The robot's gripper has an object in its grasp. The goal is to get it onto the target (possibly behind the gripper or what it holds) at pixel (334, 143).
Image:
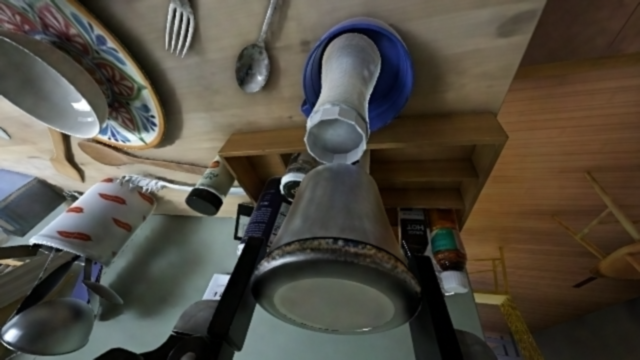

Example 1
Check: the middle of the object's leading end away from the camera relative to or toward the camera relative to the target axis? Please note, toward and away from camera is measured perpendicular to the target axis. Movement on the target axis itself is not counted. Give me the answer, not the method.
away
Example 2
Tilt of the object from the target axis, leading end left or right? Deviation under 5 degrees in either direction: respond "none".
none
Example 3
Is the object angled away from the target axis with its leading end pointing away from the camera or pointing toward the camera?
away
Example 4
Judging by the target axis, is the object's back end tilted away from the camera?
no
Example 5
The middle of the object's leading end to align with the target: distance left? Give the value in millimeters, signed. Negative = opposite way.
8.1
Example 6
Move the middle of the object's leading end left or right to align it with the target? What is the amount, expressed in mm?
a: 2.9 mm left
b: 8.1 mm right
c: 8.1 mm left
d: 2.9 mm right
c
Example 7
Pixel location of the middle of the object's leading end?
(337, 195)
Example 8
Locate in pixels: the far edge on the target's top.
(331, 165)
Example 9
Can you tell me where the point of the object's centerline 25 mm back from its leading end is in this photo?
(336, 228)
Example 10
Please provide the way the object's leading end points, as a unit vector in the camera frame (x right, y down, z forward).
[0.10, -0.61, 0.79]
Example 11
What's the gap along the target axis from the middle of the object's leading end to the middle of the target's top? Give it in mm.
39.7 mm
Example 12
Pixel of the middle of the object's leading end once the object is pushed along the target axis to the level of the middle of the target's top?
(344, 152)
